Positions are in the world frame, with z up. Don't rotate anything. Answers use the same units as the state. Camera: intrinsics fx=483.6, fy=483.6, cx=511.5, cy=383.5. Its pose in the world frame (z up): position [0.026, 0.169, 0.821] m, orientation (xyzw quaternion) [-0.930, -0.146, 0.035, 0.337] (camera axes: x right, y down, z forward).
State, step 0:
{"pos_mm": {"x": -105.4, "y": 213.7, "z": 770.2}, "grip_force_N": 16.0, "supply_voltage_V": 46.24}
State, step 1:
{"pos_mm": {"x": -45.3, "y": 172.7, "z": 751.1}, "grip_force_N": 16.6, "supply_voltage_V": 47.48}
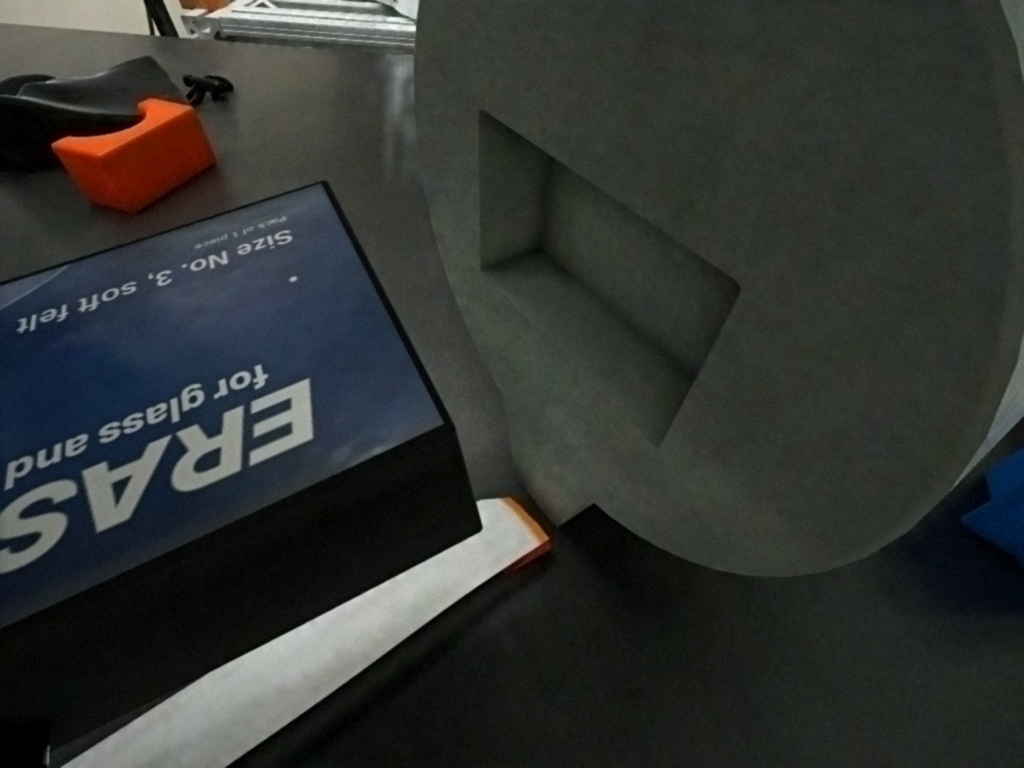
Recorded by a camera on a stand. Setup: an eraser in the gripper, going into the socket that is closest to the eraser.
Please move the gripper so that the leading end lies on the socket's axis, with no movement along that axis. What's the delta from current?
{"x": 0.2, "y": -0.2, "z": 1.1}
